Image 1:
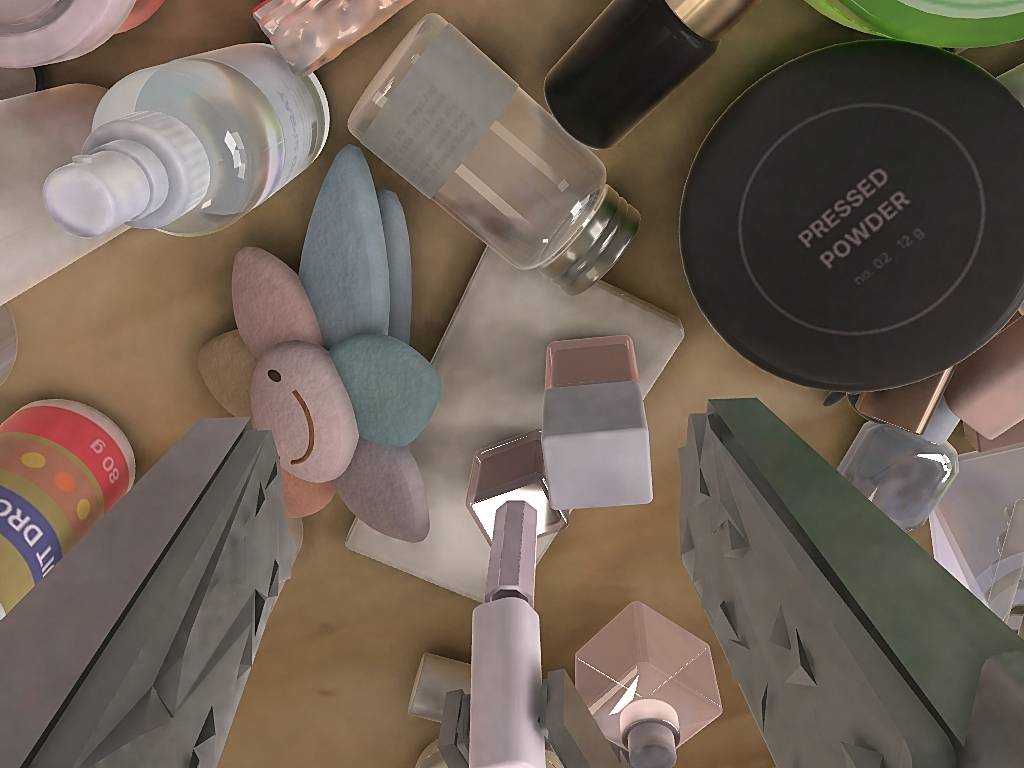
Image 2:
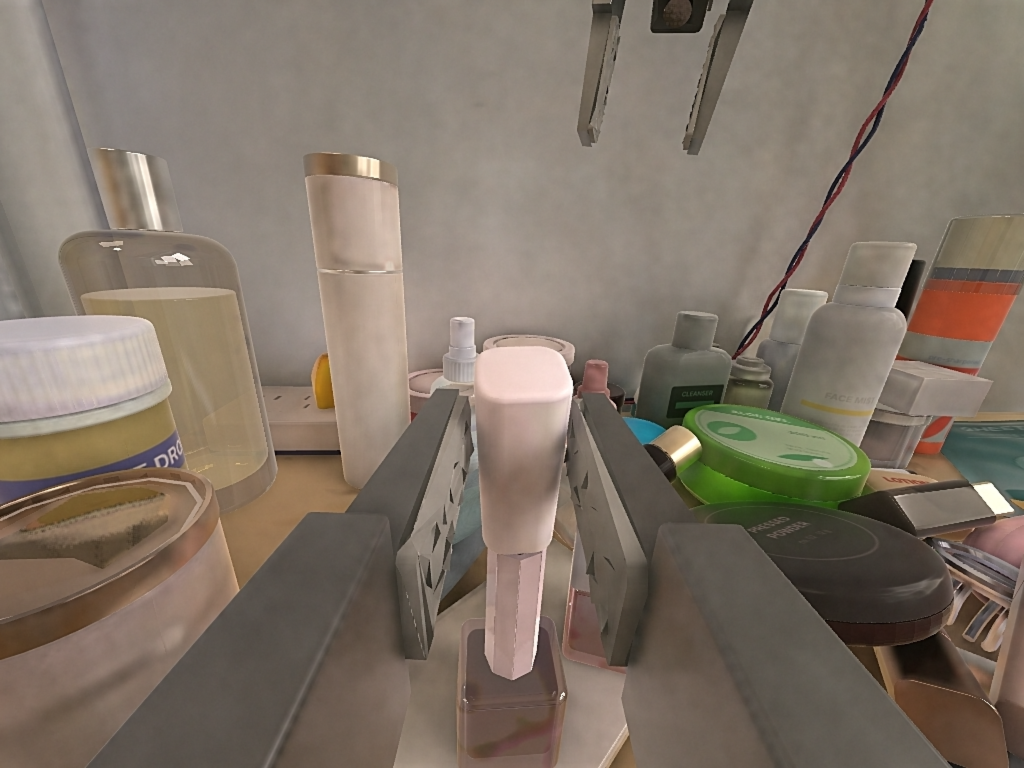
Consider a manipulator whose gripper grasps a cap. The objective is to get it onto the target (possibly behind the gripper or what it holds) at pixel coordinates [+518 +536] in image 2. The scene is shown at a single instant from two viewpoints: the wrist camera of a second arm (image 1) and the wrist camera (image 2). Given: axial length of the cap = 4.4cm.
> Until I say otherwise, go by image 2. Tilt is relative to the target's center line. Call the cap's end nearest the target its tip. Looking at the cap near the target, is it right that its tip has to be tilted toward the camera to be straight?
Yes
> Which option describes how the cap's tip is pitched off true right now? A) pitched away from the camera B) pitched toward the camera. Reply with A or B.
A
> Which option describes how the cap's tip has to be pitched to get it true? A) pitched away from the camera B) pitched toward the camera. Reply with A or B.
B
